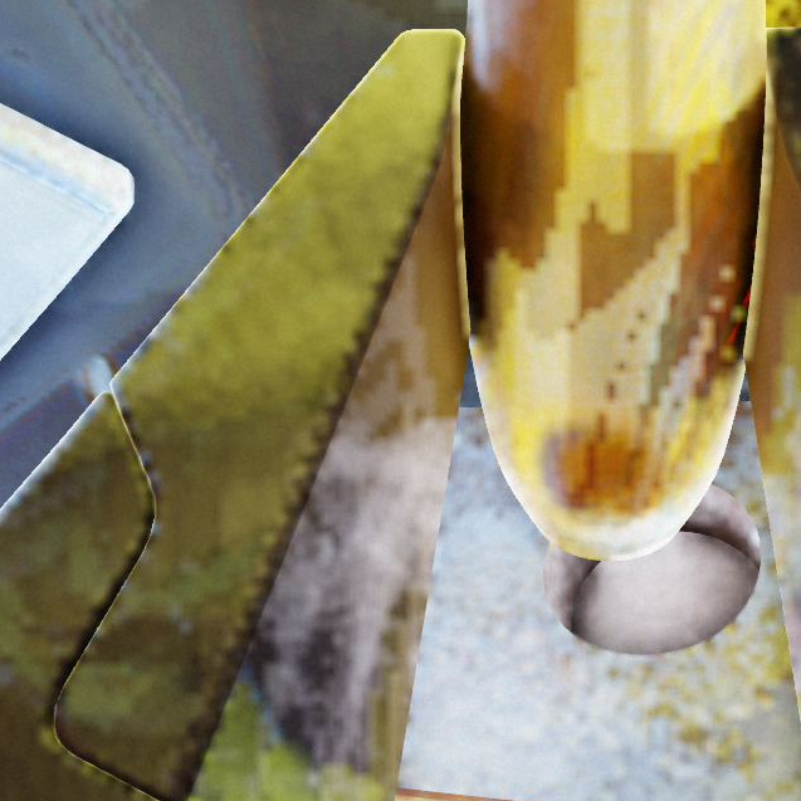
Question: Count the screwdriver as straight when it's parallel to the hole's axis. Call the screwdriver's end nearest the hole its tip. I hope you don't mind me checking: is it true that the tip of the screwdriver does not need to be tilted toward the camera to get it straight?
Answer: Yes
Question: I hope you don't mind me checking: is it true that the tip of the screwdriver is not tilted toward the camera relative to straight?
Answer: No
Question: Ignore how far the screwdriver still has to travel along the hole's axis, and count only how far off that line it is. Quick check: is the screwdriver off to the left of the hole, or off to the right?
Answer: It's off to the left.
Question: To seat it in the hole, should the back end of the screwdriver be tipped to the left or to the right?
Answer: left
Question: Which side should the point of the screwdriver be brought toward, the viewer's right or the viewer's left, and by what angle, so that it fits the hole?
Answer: The viewer's right, 14.8°
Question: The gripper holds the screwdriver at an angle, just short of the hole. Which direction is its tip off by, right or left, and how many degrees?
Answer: Left, 14.8 degrees
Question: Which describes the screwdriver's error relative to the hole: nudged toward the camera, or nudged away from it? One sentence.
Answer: It's nudged toward the camera.
